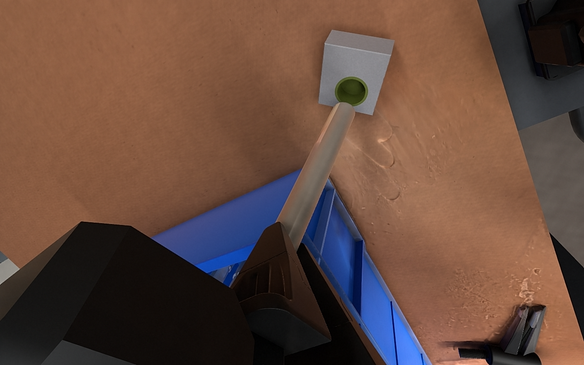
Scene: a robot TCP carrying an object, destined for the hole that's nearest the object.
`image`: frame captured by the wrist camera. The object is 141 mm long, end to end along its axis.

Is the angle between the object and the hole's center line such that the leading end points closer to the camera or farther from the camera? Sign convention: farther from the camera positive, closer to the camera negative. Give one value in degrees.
-5
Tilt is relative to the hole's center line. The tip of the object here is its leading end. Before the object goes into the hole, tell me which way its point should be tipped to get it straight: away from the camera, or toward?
Away
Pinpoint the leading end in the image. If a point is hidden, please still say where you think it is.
(344, 110)
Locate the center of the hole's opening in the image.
(351, 92)
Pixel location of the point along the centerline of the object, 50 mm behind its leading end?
(323, 156)
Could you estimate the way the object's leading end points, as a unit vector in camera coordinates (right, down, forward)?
[0.39, -0.77, 0.50]
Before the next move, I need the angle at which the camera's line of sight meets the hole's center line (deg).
34 degrees
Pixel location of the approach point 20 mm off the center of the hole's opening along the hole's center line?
(346, 106)
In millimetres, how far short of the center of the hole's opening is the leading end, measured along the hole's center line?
23.4 mm
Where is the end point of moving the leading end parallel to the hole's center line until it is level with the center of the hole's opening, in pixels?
(350, 93)
